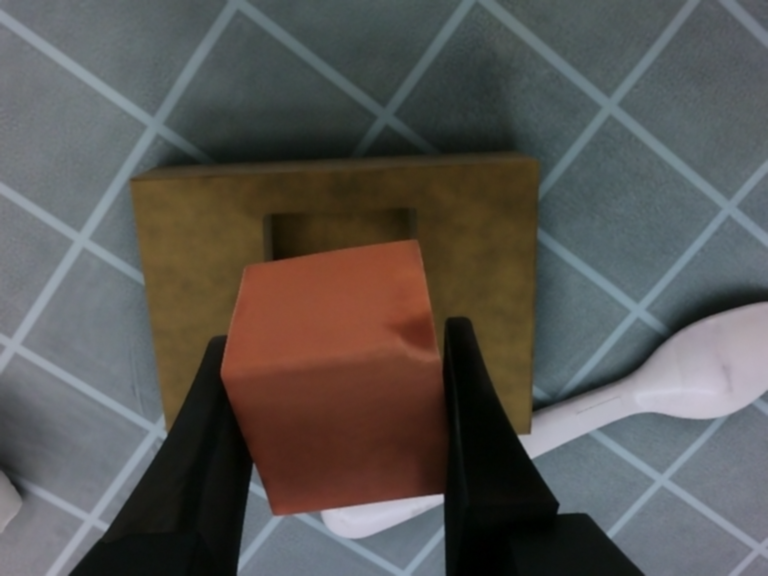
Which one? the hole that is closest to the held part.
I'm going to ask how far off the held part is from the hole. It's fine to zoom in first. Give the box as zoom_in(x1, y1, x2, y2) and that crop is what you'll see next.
zoom_in(170, 130, 510, 470)
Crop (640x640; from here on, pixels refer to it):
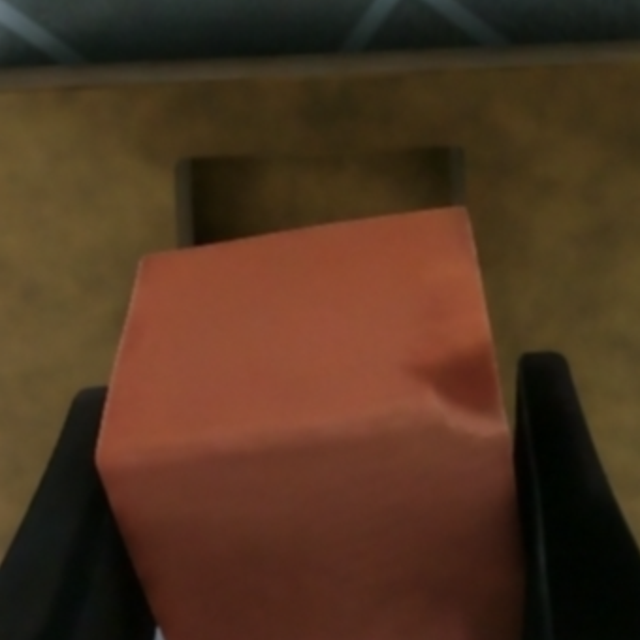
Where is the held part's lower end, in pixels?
[325, 360]
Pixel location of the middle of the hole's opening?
[324, 291]
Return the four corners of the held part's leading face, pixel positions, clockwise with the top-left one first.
[129, 251], [466, 201], [498, 457], [203, 498]
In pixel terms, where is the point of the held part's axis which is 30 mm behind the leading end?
[325, 545]
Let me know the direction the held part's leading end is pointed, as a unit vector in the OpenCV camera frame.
[-0.05, -0.54, 0.84]
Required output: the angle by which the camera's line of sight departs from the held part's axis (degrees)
35 deg
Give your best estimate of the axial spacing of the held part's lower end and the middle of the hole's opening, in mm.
26.6 mm
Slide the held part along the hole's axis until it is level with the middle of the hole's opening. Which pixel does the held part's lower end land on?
[324, 292]
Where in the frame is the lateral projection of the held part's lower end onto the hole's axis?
[324, 359]
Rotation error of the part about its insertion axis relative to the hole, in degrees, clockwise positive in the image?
-7
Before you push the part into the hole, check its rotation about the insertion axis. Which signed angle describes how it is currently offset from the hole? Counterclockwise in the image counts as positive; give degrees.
+7°
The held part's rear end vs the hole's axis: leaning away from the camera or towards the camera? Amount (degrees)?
Away, 15 deg
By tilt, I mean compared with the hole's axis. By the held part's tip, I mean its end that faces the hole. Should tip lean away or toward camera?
away
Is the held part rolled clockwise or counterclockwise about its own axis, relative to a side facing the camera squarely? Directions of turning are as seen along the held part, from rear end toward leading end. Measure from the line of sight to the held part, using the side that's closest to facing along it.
Counterclockwise
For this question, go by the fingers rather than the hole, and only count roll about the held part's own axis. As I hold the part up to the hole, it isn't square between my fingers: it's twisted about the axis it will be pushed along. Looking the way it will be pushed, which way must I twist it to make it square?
Clockwise
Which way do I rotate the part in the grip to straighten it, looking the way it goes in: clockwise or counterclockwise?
clockwise
